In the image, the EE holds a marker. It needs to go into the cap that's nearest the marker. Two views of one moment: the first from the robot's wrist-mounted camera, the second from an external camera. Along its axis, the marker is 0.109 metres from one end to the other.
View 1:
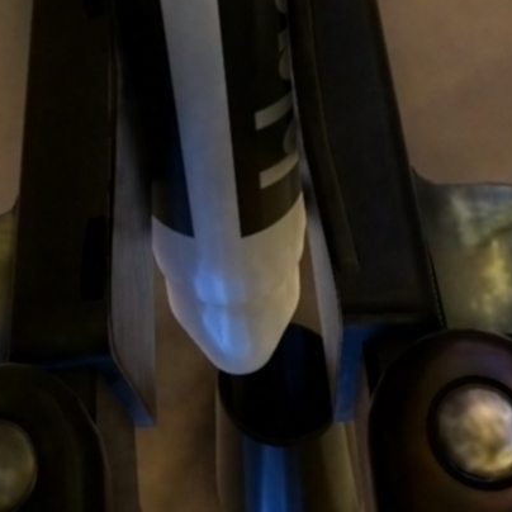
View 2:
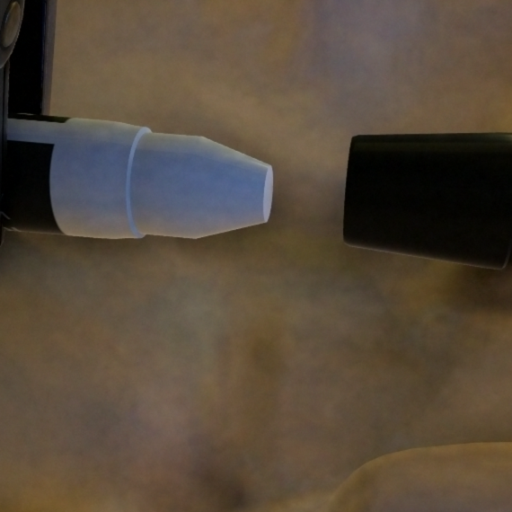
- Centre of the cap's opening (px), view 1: (281, 378)
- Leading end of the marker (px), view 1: (239, 340)
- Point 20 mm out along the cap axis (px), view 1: (272, 272)
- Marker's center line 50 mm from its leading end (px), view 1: (202, 5)
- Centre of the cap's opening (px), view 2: (348, 190)
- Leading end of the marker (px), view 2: (268, 193)
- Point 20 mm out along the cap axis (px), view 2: (213, 180)
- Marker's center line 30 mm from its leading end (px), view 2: (63, 176)
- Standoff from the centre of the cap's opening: 11.0 mm
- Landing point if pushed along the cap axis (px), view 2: (345, 199)
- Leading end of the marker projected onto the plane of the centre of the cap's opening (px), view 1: (245, 396)

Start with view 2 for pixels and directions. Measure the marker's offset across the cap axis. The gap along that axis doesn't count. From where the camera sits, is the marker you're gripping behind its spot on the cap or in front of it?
In front

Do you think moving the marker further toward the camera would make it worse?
Yes

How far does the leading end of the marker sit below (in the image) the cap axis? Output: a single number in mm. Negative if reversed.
1.3

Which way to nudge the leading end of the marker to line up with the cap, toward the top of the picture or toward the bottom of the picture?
Up
